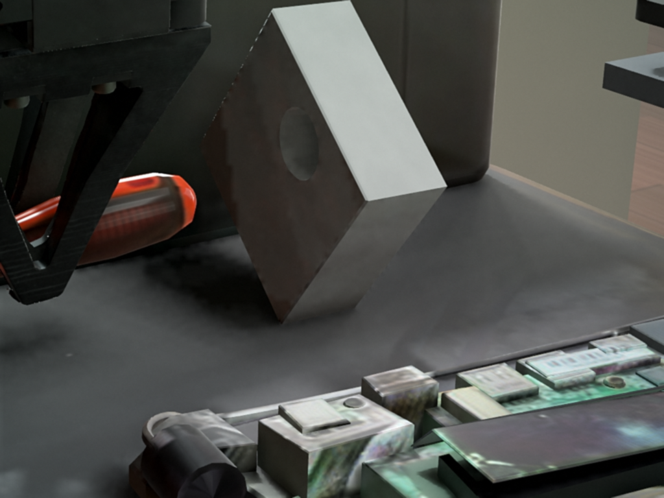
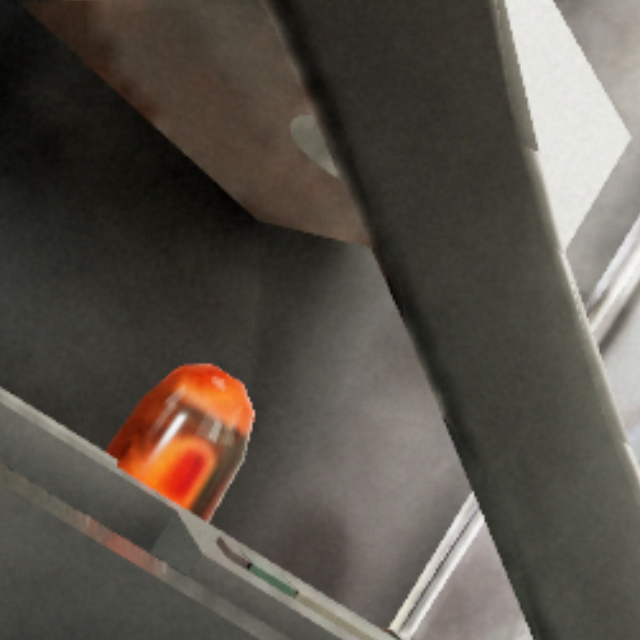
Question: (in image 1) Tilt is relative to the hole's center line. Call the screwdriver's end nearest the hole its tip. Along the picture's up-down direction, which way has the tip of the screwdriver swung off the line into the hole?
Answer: Upward
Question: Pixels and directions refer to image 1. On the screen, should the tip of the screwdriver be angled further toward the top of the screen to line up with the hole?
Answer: No
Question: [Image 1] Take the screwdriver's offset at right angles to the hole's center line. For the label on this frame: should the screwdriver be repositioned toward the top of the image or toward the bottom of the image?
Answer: Top
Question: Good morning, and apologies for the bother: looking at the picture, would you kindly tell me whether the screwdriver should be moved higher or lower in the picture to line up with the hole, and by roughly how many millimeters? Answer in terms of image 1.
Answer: Higher, by 9.4 mm
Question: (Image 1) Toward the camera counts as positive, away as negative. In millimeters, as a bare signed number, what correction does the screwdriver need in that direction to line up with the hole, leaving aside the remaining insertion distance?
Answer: 3.1
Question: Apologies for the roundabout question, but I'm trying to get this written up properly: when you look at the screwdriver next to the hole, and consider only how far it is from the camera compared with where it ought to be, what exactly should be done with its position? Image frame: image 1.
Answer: Move it closer to the camera
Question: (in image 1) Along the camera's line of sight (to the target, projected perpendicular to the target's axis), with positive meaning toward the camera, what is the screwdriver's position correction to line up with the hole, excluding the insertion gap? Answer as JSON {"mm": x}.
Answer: {"mm": 3.1}
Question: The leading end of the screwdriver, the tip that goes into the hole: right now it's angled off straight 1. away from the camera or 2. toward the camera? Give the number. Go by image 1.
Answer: 2
